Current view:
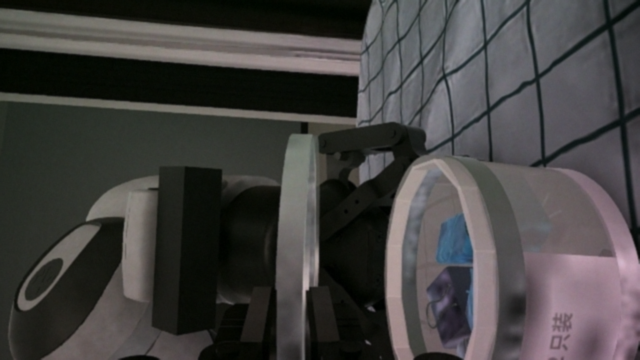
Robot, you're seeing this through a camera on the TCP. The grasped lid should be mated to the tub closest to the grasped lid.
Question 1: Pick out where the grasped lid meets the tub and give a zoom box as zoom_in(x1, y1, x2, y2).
zoom_in(150, 30, 480, 360)
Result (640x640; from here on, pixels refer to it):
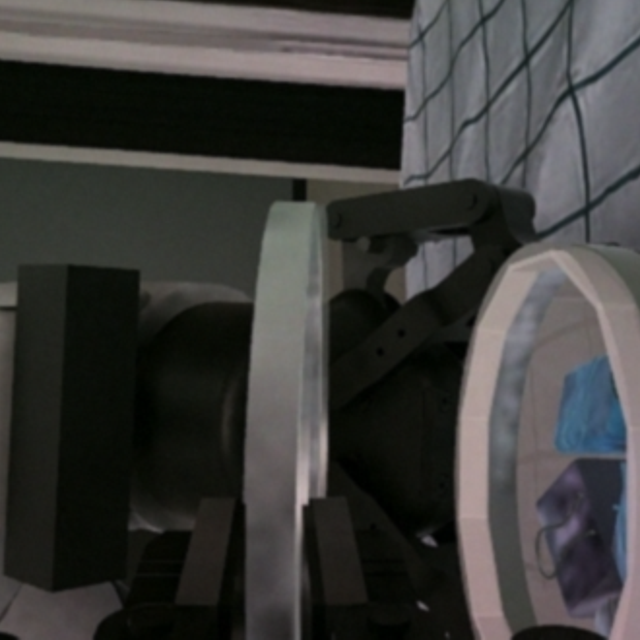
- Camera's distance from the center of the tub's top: 22.3 cm
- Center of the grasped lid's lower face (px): (319, 469)
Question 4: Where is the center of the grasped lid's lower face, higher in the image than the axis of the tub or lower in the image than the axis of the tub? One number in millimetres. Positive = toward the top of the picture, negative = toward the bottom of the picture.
0
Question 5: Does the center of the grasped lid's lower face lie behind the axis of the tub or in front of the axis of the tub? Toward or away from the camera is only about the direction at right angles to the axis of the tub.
In front
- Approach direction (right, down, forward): [0.98, 0.05, 0.17]
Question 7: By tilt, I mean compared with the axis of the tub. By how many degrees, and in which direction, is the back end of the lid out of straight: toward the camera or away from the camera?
12°, away from the camera
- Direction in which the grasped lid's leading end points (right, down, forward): [1.00, 0.02, -0.03]
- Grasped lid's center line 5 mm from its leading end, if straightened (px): (294, 469)
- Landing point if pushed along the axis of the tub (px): (540, 474)
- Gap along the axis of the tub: 45 mm
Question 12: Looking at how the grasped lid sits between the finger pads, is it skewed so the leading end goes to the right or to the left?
Right
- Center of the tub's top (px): (527, 476)
